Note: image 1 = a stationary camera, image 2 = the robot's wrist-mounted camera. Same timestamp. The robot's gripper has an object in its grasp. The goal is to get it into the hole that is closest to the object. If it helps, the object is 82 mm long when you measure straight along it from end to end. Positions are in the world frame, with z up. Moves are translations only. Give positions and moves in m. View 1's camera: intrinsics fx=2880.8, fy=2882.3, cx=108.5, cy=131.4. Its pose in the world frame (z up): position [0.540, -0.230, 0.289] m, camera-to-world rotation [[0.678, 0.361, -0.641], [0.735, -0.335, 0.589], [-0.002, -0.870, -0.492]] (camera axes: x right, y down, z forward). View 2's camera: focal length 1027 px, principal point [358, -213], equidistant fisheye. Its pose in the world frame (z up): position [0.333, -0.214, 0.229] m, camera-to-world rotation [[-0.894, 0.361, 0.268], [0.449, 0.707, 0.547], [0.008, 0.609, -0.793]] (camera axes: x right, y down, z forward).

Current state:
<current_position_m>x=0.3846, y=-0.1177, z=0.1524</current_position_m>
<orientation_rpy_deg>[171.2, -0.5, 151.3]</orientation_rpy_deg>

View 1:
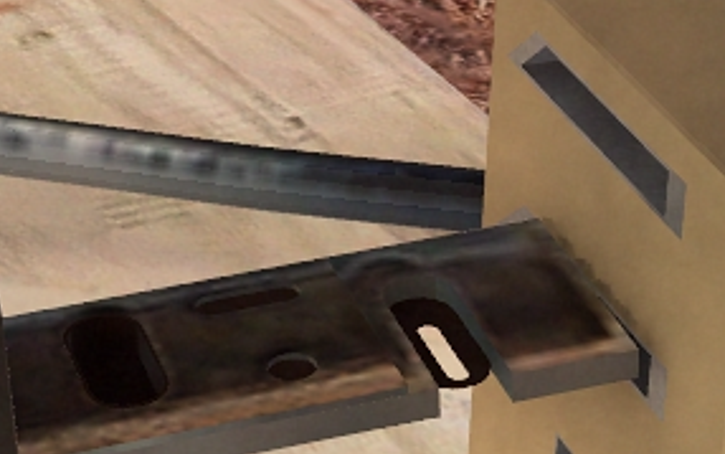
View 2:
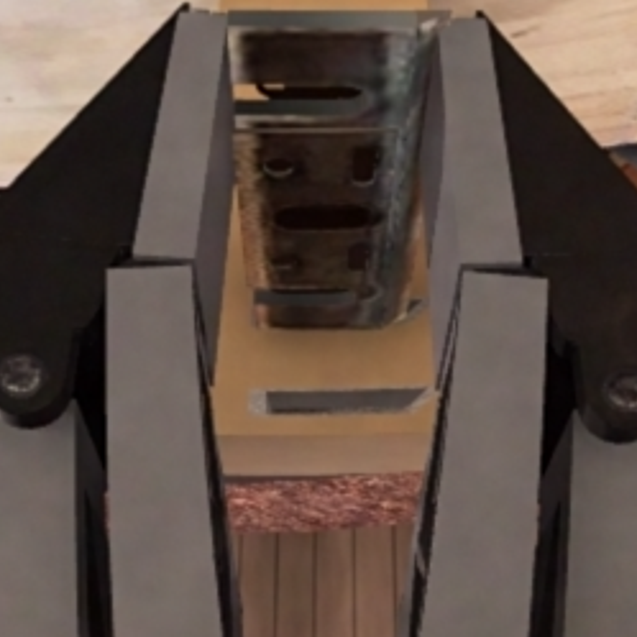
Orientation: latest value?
[171.2, -0.5, 151.3]
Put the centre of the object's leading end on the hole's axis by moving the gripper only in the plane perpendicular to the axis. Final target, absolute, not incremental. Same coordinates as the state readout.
x=0.3825, y=-0.1167, z=0.1496
